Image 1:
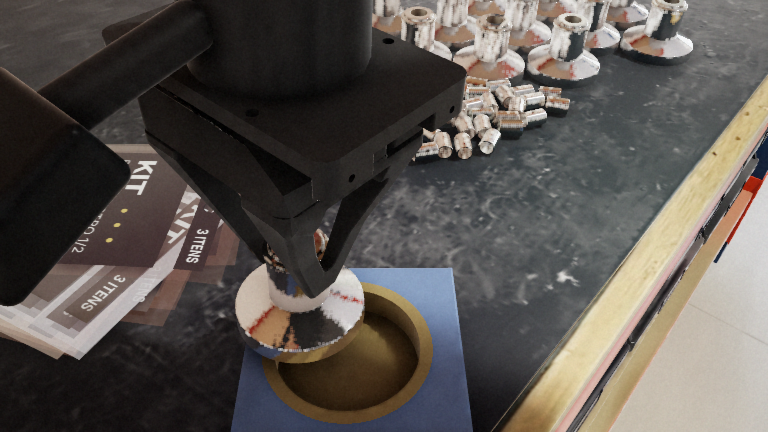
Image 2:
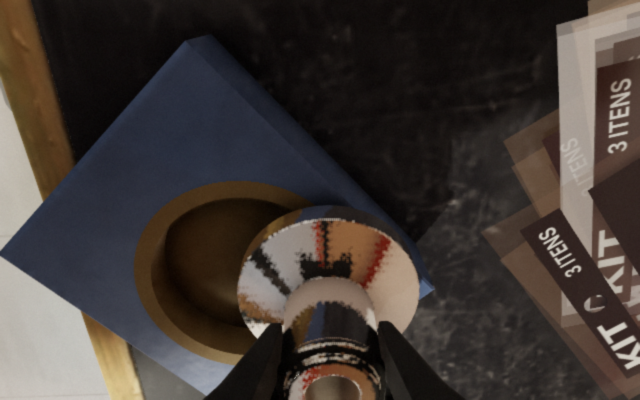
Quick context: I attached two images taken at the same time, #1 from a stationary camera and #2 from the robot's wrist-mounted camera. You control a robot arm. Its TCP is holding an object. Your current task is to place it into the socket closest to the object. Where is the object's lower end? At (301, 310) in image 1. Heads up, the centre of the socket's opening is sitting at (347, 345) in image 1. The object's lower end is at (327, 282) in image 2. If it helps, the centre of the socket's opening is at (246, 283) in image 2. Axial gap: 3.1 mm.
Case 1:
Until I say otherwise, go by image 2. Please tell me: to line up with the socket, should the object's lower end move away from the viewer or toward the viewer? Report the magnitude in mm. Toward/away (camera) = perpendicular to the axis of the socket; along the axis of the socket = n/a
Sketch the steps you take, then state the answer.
Image 2: leading end at (327, 282), socket at (246, 283)
Image 1: leading end at (301, 310), socket at (347, 345)
Let g be the gap along the axis, d the offset away from image 2's camera, and s the offset to the right in image 2
s ≈ 26.4 mm
In image 2 it looks -5.6 mm out along the axis: 0.59 g + 0.8 d - 0.12 s = -5.6
In image 1 it looks -20.0 mm across the axis (right is positive): 0.8 d - 0.6 s = -20.0
Solving: g = 2.9 mm, d = -5.2 mm
Final answer: away, 5.2 mm
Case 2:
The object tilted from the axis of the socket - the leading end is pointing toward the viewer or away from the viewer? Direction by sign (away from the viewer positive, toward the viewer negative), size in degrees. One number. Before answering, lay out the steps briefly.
If it were straight, the object would be seen about 35° from end-on
It's seen about 37° from end-on
Its rear end leans 37 - 35 = 2° away from the viewer, so its leading end points toward the viewer
Final answer: -2
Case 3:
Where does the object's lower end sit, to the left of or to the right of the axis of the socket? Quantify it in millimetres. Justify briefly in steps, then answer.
Leading end at (327, 282), socket at (246, 283)
Gap along the axis ≈ 3.1 mm
Pushed straight in, it lands at (327, 277)
Its miss has a component of 79.9 px to the right
Scale that way ≈ 3.02 px/mm
Offset = 79.9 / 3.02 = 26.5 mm
Final answer: right, 26.5 mm
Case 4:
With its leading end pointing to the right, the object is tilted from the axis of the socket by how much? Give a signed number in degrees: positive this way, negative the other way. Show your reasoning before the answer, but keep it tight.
Leading end at (327, 282)
30 mm back along its center line: (330, 353)
If it were straight, that would be at (331, 350)
The difference has a component of 0.3 px to the left
At about 3.83 px/mm, that's 0.3 / 3.83 = 0.1 mm
Its rear end leans asin(0.1 / 30) = 0° that way
Final answer: 0
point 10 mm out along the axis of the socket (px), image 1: (347, 331)
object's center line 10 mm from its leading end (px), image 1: (300, 295)
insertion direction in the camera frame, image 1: [-0.01, 0.73, 0.68]
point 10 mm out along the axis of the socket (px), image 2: (241, 302)
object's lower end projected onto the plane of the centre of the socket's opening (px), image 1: (301, 315)
